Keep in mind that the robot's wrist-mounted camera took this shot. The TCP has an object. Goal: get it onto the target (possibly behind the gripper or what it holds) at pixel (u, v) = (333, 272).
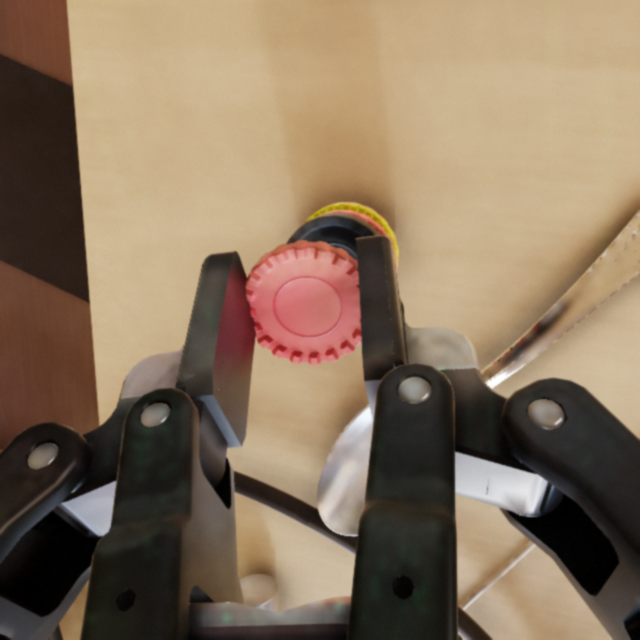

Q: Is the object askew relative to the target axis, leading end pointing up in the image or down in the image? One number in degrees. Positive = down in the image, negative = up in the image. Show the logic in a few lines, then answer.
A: Leading end at (309, 300)
10 mm back along its center line: (306, 320)
If it were straight, that would be at (297, 312)
The difference has a component of 8.0 px down in the image
At about 4.14 px/mm, that's 8.0 / 4.14 = 1.9 mm
Its back end leans asin(1.9 / 10) = 11° that way, so its leading end points up in the image
So: -11

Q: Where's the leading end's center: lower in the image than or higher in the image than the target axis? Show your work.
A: Leading end at (309, 300), target at (333, 272)
Gap along the axis ≈ 21.7 mm
Pushed straight on, it lands at (329, 278)
Its miss has a component of 5.3 px down in the image
Scale that way ≈ 3.45 px/mm
Offset = 5.3 / 3.45 = 1.5 mm
So: Lower

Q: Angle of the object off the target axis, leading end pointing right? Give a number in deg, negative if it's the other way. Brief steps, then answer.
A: Leading end at (309, 300)
10 mm back along its center line: (306, 320)
If it were straight, that would be at (297, 312)
The difference has a component of 7.9 px right
At about 4.23 px/mm, that's 7.9 / 4.23 = 1.9 mm
Its back end leans asin(1.9 / 10) = 11° that way, so its leading end points left
So: -11

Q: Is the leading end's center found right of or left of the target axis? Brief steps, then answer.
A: Leading end at (309, 300), target at (333, 272)
Gap along the axis ≈ 21.7 mm
Pushed straight on, it lands at (329, 278)
Its miss has a component of 3.7 px left
Scale that way ≈ 3.47 px/mm
Offset = 3.7 / 3.47 = 1.1 mm
So: Left

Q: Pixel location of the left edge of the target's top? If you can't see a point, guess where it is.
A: (278, 269)

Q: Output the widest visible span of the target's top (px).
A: 114

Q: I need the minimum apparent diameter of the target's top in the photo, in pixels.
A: 108

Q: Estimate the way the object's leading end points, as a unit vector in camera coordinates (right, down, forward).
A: [0.06, -0.51, 0.86]
